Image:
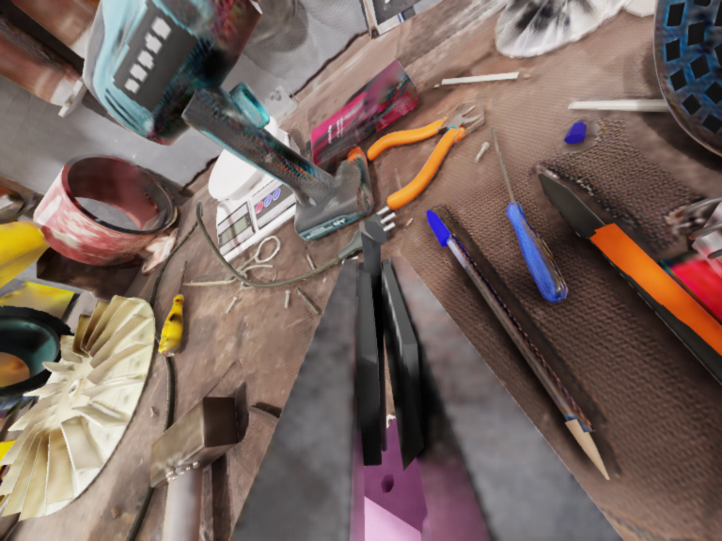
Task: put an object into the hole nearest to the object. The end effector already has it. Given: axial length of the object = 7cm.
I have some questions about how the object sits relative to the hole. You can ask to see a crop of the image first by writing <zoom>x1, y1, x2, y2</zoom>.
<zoom>300, 350, 460, 510</zoom>
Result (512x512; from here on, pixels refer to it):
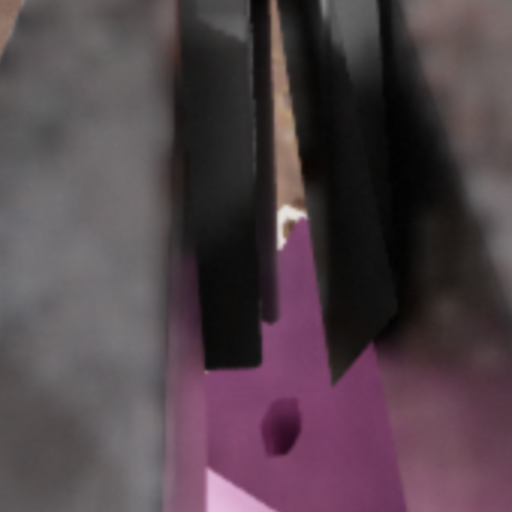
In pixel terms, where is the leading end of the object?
[274, 320]
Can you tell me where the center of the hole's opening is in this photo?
[281, 425]
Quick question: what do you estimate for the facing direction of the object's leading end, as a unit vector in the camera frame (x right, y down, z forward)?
[0.08, 0.97, 0.23]
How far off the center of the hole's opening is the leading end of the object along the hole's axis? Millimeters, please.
10.5 mm
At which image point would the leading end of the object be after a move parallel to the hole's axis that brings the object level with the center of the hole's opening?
[279, 408]
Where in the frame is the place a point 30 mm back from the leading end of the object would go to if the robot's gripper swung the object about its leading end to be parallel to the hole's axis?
[258, 38]
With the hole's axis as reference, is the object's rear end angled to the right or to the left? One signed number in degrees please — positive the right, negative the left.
-0.8
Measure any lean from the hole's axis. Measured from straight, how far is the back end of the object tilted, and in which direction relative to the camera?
1.8°, toward the camera
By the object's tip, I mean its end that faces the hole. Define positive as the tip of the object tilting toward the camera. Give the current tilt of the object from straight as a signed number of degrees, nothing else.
-1.8
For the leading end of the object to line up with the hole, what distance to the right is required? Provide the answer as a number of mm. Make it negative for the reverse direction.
0.1
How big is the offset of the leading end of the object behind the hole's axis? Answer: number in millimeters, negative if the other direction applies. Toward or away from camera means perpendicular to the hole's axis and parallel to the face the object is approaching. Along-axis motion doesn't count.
1.6
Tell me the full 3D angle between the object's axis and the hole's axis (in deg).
2.0 degrees
